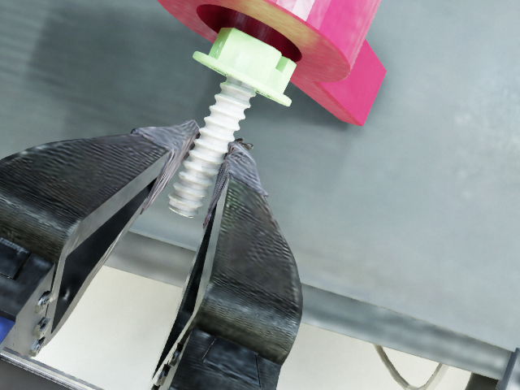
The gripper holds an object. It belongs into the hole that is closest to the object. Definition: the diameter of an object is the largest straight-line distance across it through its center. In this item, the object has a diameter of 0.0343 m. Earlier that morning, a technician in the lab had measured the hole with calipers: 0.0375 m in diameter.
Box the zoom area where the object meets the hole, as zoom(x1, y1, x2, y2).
zoom(80, 0, 380, 300)
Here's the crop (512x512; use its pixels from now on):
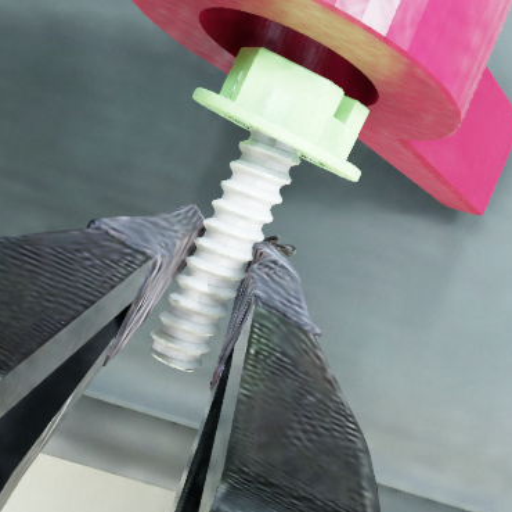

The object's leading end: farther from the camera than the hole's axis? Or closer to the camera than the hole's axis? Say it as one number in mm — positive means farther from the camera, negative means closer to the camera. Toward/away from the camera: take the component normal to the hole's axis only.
-6.4

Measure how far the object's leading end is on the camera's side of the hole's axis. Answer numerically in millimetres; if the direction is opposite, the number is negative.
6.4

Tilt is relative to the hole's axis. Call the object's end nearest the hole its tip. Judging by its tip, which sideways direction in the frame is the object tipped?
Right

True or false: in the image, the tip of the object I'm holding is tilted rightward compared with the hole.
True

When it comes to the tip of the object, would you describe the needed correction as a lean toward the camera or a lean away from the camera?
Away

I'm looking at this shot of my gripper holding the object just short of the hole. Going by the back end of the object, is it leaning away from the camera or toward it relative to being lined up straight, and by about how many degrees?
Away from the camera, 7.8°
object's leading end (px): (305, 77)
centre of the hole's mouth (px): (289, 60)
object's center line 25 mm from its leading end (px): (247, 200)
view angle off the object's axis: 83.2°
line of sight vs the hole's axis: 74.8°
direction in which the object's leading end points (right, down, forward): [0.44, -0.88, -0.16]
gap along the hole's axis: 3.2 mm
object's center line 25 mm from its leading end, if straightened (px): (253, 202)
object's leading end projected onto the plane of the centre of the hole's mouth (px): (312, 61)
